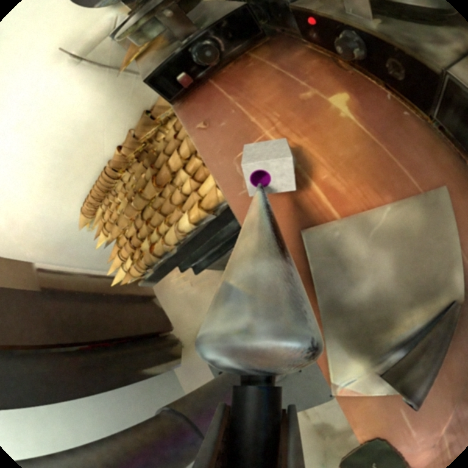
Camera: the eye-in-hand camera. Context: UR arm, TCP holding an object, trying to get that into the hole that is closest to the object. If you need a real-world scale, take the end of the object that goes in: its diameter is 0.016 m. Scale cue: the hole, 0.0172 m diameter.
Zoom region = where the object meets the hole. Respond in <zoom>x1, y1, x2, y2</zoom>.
<zoom>210, 140, 310, 240</zoom>
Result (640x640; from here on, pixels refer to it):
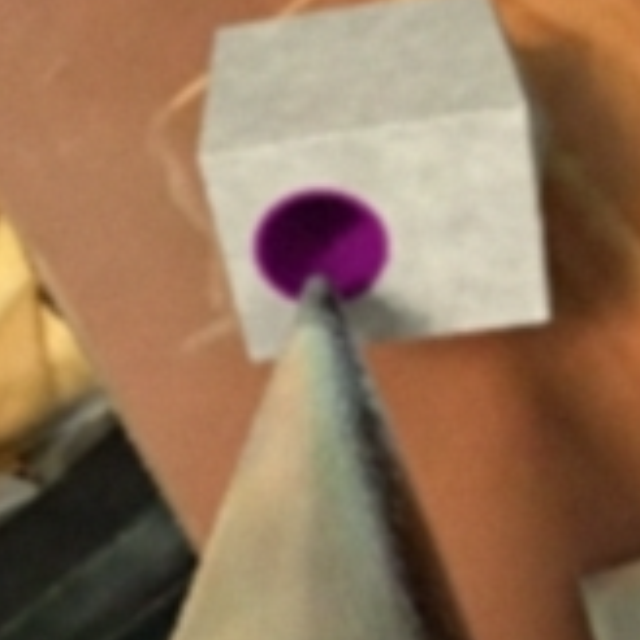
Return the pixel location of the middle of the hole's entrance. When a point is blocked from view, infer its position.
(321, 248)
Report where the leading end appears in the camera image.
(319, 278)
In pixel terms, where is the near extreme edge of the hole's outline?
(320, 195)
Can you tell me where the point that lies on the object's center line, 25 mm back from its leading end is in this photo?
(322, 392)
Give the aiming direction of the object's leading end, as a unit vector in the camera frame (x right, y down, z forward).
[0.07, -0.76, 0.65]
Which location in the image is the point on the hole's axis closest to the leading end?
(321, 263)
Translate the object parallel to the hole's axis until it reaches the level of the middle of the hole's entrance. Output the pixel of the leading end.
(319, 264)
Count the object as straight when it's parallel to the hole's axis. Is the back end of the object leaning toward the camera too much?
No
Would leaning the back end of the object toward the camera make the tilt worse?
No
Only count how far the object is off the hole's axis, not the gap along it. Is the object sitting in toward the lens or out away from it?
out
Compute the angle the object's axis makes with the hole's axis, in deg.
5.2
